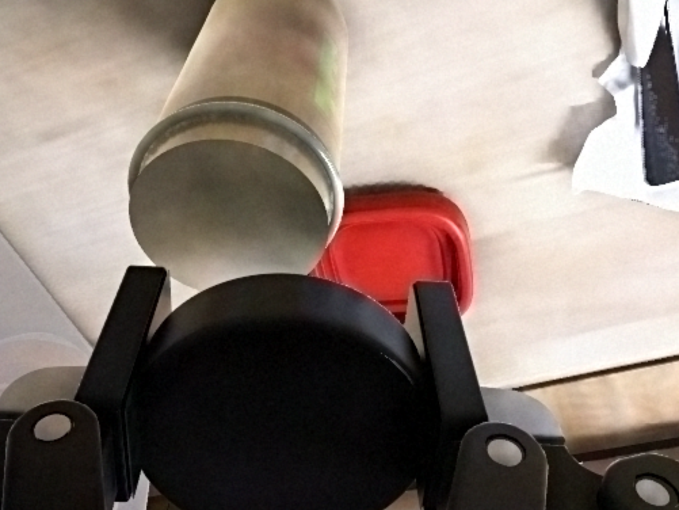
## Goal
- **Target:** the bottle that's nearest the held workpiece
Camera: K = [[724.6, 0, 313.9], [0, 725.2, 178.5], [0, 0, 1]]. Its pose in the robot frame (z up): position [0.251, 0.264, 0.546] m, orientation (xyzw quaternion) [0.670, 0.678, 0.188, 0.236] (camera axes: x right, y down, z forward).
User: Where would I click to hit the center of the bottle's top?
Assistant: x=228, y=224
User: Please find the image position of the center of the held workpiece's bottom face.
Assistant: x=282, y=389
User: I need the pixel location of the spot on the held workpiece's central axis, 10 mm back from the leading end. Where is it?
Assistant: x=280, y=432
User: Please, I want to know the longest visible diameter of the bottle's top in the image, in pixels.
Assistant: 202
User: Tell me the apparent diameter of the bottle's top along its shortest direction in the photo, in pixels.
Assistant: 154
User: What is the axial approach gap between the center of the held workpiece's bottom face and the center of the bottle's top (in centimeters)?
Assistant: 4.20
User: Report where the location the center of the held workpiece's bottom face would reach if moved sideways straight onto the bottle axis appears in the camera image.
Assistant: x=189, y=373
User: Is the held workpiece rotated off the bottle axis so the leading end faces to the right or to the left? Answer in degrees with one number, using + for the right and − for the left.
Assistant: -2
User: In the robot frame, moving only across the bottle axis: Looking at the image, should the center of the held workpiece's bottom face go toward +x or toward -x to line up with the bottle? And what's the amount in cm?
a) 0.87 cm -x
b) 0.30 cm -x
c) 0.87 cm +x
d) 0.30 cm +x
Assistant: b
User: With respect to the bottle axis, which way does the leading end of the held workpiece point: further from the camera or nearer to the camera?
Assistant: further
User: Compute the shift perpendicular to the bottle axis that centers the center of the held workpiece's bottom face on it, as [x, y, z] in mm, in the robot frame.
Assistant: [-3.0, -16.5, 0.0]
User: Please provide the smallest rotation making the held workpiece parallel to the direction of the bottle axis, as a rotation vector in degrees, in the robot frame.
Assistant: [4, 8, 0]
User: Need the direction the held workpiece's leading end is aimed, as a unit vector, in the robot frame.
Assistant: [0.14, -0.07, -0.99]
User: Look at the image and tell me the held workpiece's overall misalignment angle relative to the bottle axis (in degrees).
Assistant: 9
